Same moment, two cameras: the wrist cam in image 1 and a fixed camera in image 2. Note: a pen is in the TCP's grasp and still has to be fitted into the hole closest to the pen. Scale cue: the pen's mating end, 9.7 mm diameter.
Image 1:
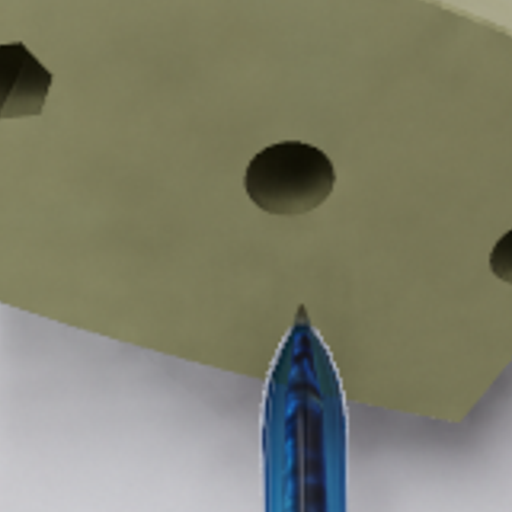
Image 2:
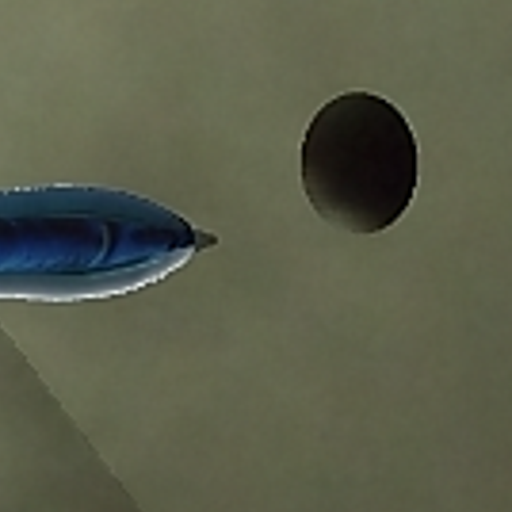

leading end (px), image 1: (301, 305)
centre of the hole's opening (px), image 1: (289, 179)
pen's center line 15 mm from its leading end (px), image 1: (303, 393)
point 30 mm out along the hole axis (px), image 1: (306, 328)
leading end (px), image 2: (216, 240)
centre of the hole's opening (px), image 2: (358, 163)
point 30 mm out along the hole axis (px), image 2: (160, 168)
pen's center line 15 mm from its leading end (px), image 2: (106, 242)
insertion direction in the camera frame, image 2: [0.62, 0.00, 0.78]
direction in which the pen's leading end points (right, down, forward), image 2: [0.66, 0.01, 0.75]
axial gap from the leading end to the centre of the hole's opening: 18.8 mm
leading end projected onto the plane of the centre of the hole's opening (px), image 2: (339, 235)
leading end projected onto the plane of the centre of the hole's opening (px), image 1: (292, 217)
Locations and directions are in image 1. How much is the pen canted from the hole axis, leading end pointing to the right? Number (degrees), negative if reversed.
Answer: 3
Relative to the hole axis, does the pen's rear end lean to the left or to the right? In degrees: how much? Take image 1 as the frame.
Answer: left, 3 deg
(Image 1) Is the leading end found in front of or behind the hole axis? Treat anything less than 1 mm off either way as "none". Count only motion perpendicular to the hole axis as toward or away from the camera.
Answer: behind
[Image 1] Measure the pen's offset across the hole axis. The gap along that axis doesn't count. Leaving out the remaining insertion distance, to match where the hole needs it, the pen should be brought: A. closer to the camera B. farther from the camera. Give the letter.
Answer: A
